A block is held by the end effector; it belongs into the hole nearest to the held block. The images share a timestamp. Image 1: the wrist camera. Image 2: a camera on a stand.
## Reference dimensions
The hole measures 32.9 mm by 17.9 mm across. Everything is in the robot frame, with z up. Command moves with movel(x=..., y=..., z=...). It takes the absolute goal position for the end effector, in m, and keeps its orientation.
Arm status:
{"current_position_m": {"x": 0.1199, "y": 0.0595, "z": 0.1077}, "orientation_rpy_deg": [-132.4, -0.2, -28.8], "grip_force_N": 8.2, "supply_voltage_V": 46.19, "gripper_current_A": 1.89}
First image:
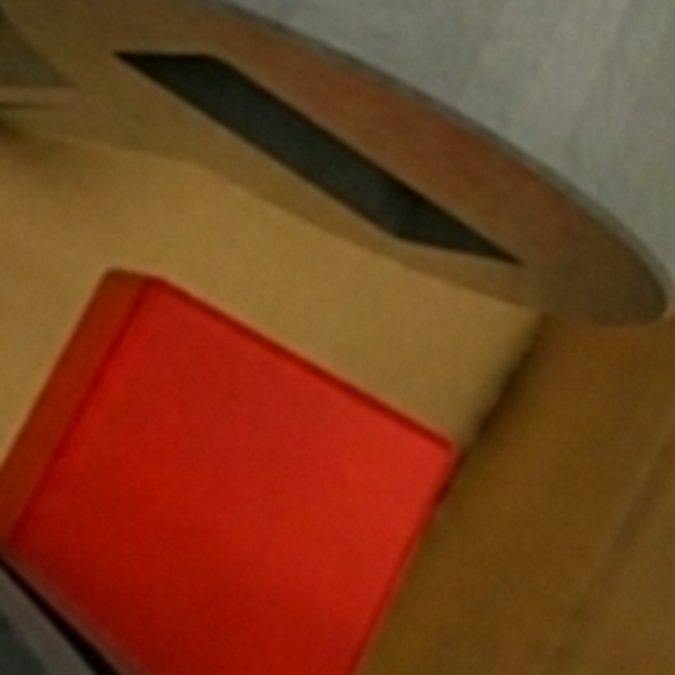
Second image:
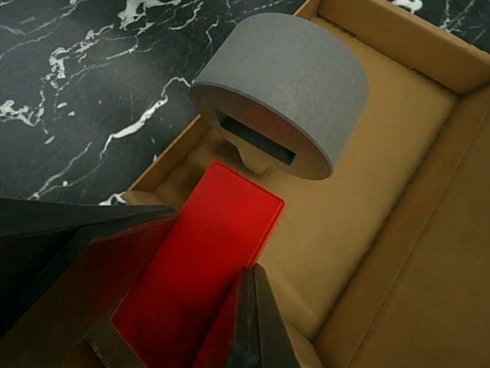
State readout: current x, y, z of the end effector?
{"x": 0.1199, "y": 0.0595, "z": 0.1077}
